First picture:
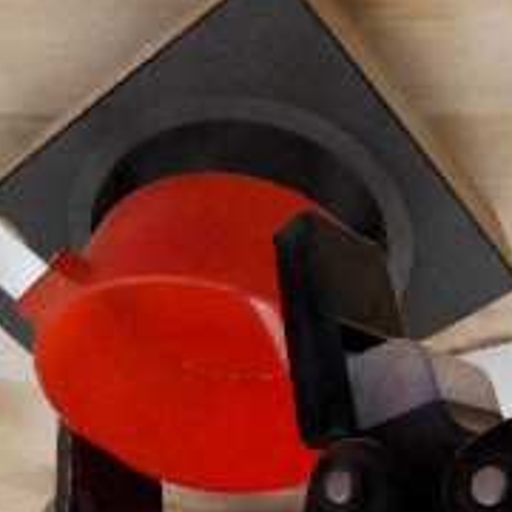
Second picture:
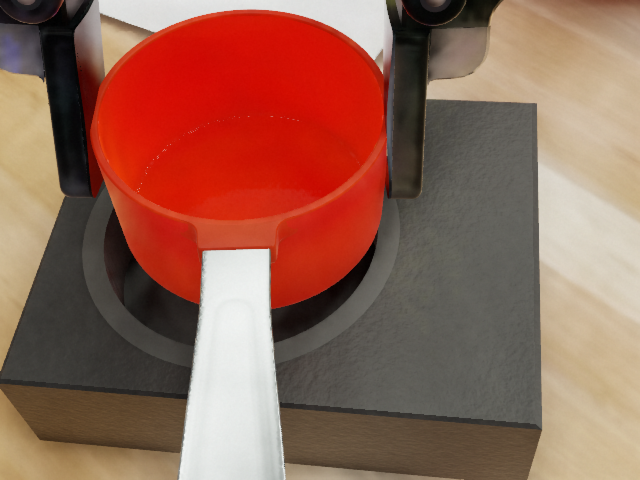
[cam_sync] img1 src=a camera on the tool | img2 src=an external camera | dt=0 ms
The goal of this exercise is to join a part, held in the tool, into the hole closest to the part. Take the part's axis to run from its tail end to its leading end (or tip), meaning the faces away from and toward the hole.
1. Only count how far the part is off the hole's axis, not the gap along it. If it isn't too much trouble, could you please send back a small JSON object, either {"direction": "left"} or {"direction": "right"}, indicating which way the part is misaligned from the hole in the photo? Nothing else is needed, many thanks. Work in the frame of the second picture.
{"direction": "right"}
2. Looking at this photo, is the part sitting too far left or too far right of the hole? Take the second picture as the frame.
It's sitting too far right.
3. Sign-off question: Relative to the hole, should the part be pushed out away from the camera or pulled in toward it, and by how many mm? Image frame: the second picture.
In toward the camera, 1 mm
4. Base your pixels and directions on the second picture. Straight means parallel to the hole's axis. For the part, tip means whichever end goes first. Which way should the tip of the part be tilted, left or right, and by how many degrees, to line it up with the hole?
Right, 3 degrees
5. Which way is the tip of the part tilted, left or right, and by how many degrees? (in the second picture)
Left, 3 degrees
